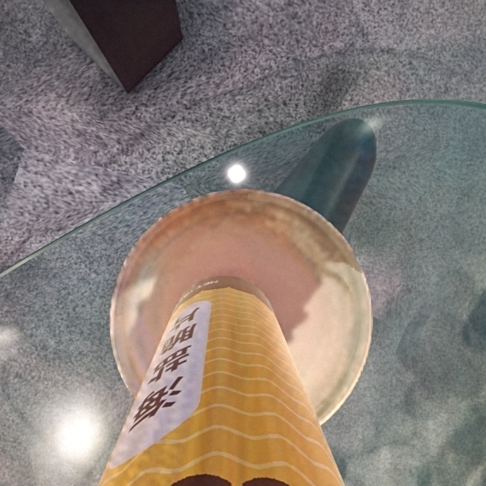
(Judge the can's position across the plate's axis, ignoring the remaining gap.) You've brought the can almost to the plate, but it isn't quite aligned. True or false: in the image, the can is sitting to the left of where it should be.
True

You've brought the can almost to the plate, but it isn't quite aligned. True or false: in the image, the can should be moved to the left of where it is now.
False

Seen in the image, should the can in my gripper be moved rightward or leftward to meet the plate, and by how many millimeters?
Rightward, 15.1 mm

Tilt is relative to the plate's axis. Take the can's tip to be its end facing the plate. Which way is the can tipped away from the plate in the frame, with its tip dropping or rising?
rising

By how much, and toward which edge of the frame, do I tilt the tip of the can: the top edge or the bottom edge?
8° toward the bottom edge

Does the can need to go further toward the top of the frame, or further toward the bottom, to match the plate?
Further toward the bottom

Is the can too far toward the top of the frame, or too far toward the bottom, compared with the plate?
Too far toward the top
